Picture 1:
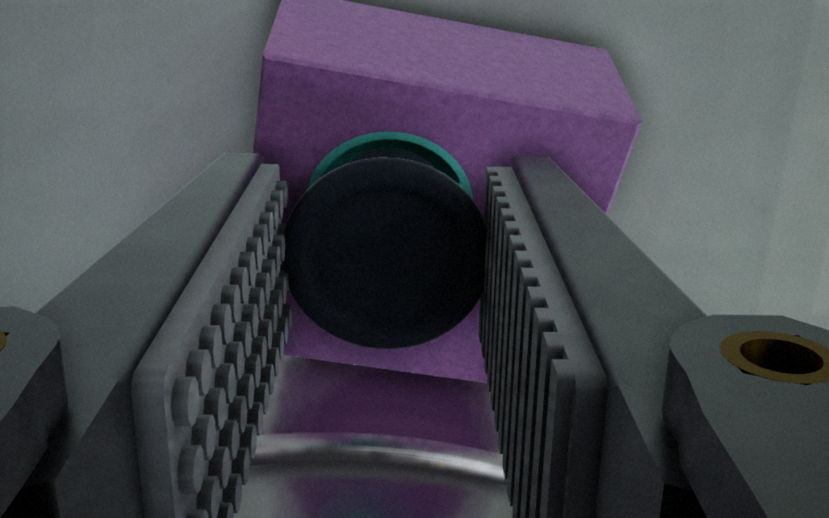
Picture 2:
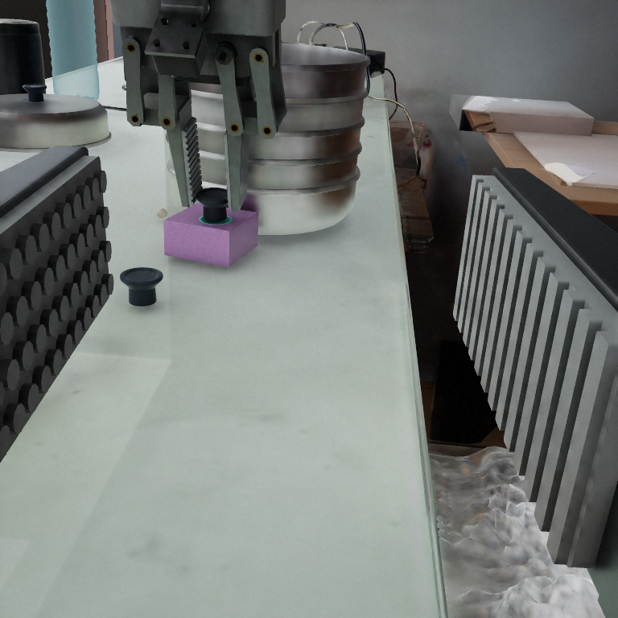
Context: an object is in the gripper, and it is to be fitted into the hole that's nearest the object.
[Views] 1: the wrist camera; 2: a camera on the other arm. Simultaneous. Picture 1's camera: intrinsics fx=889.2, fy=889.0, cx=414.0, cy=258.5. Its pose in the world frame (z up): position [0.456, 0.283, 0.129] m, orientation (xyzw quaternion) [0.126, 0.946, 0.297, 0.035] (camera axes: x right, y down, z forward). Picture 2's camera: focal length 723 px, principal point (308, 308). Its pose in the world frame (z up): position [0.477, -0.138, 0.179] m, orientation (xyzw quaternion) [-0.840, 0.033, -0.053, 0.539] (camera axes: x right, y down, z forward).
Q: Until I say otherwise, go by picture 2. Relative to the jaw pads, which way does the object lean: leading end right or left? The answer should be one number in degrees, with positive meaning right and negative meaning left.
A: 0

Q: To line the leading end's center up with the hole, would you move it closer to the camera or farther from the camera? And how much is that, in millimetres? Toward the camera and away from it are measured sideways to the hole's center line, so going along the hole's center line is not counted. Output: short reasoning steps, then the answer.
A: Picture 2: leading end at (215, 217), hole at (215, 219)
Picture 1: leading end at (389, 204), hole at (389, 207)
Let g be the gap along the axis, d the offset away from picture 2's camera, and s the offset to the right in picture 2
s ≈ -0.5 mm
In picture 2 it looks 1.4 mm out along the axis: 0.95 g + 0.3 d = 1.4
In picture 1 it looks -0.4 mm out along the axis: 0.52 g + 0.81 d + 0.26 s = -0.4
Solving: g = 2.0 mm, d = -1.6 mm
Answer: 1.6 mm farther

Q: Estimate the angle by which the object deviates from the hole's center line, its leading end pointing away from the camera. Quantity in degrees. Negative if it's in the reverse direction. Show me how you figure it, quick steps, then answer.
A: If it were straight, the object would be seen about 72° from end-on
It's seen about 65° from end-on
Its rear end leans 72 - 65 = 7° closer to the camera, so its leading end points farther from the camera
Answer: +7

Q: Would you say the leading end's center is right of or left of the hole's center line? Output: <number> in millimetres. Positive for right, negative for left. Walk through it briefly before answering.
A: Leading end at (215, 217), hole at (215, 219)
Gap along the axis ≈ 2.0 mm
Pushed straight in, it lands at (215, 220)
Its miss has a component of 0.7 px left
Scale that way ≈ 1.47 px/mm
Offset = 0.7 / 1.47 = 0.5 mm
Answer: -0.5

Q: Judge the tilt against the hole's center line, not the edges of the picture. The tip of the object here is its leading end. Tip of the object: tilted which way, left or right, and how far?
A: 2° to the right

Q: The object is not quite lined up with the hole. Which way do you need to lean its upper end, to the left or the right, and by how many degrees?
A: To the right, 2°
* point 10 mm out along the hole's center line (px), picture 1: (388, 247)
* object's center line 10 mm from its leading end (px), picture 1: (387, 236)
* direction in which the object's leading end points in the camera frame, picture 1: [0.00, -0.45, 0.89]
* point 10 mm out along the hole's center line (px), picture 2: (215, 205)
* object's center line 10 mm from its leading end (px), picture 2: (214, 203)
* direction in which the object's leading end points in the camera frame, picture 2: [-0.04, 0.85, 0.53]
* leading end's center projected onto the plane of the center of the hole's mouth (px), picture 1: (389, 196)
